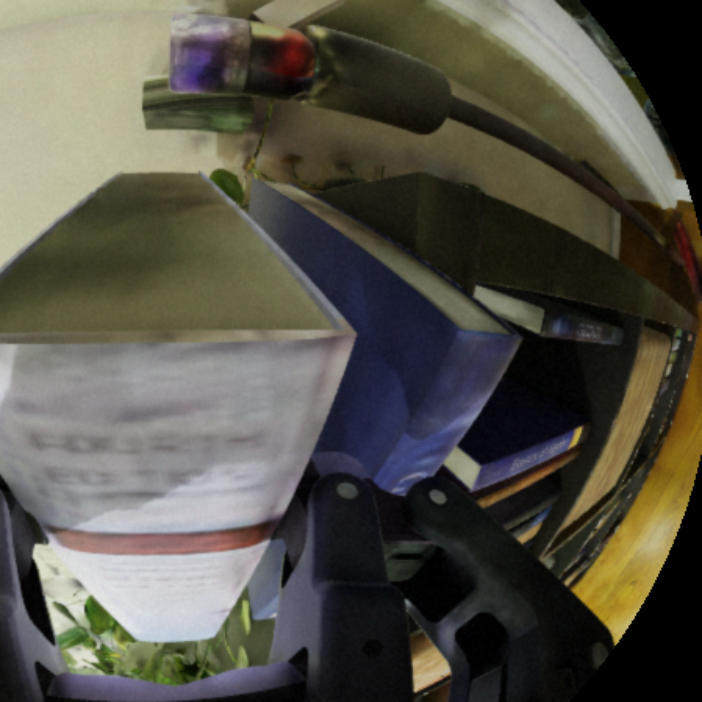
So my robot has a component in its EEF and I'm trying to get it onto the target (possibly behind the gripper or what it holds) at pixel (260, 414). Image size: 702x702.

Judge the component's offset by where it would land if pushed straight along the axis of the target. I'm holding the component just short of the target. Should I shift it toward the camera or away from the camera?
I should shift it away from the camera.

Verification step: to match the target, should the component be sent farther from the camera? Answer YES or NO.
YES
